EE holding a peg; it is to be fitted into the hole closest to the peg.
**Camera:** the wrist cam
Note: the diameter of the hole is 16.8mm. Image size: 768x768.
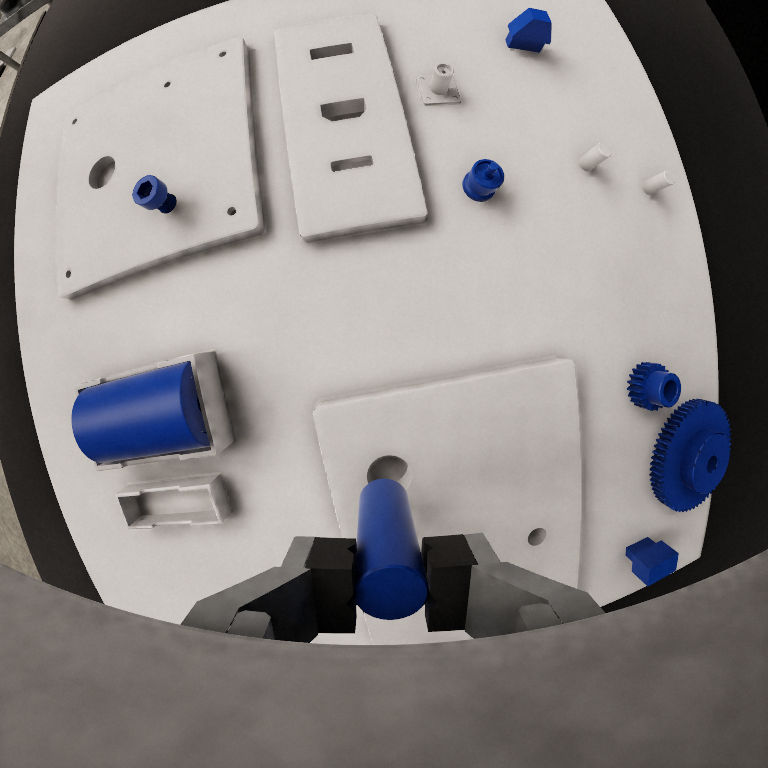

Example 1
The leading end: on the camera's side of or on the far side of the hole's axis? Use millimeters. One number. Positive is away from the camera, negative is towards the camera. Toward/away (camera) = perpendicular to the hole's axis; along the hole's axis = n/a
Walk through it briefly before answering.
Leading end at [383, 500], hole at [389, 476]
Gap along the axis ≈ 21.0 mm
Pushed straight in, it lands at [381, 477]
Its miss has a component of 0.1 px away from the camera
Scale that way ≈ 2.42 px/mm
Offset = 0.1 / 2.42 = 0.0 mm
Answer: 0.0
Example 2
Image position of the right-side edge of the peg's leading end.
[408, 497]
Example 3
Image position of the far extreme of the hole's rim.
[391, 496]
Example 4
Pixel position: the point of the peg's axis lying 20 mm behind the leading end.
[386, 530]
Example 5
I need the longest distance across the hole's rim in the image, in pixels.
44
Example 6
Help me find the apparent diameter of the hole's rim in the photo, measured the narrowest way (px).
41
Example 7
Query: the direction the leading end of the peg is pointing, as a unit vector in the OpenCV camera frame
[-0.04, -0.13, 0.99]
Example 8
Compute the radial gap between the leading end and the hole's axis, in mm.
2.9
